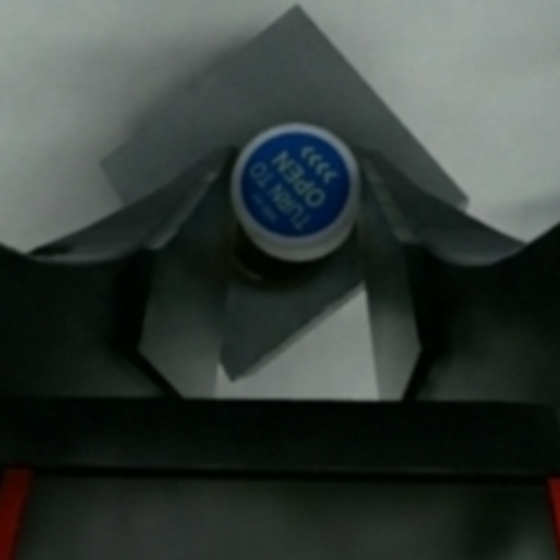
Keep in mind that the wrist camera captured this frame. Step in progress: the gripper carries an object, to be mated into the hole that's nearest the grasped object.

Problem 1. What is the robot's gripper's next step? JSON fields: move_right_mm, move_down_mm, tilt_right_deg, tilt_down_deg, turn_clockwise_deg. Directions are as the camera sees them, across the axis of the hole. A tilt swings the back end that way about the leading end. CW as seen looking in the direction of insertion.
{"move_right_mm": -11.5, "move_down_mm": 2.0, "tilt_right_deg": -11, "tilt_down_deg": 4, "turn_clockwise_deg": 0}
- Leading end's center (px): (297, 200)
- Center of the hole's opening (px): (273, 220)
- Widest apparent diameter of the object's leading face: 120 px
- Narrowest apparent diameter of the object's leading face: 116 px
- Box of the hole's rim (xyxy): [218, 163, 331, 280]
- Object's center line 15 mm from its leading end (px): (295, 184)
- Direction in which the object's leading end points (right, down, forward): [0.07, 0.33, 0.94]
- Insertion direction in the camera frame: [0.26, 0.25, 0.93]
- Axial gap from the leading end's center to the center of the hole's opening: 18.6 mm
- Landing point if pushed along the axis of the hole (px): (312, 212)
